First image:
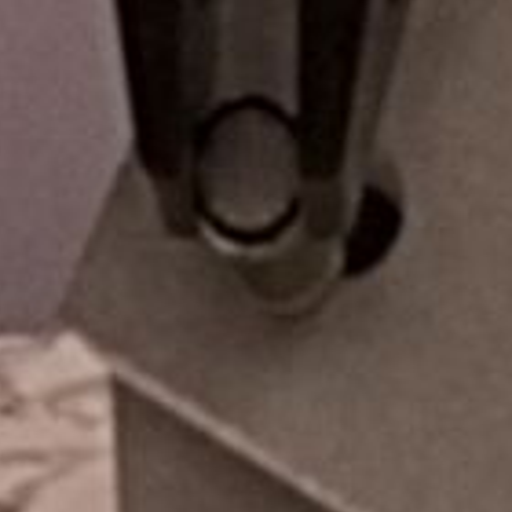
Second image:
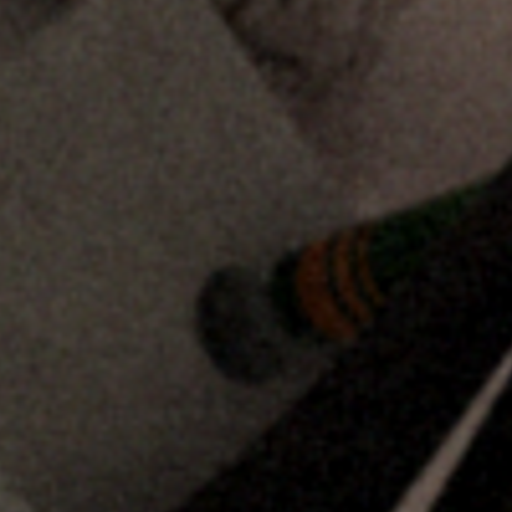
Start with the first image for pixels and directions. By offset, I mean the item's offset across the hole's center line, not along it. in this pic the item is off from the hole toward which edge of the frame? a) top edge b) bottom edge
b
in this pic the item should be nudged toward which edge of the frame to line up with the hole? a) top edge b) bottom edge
a
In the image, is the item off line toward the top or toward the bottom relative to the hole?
Toward the bottom
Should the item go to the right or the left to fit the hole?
It should go to the right.
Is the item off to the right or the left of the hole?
It's off to the left.
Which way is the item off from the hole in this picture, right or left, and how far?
Left, 4.8 mm
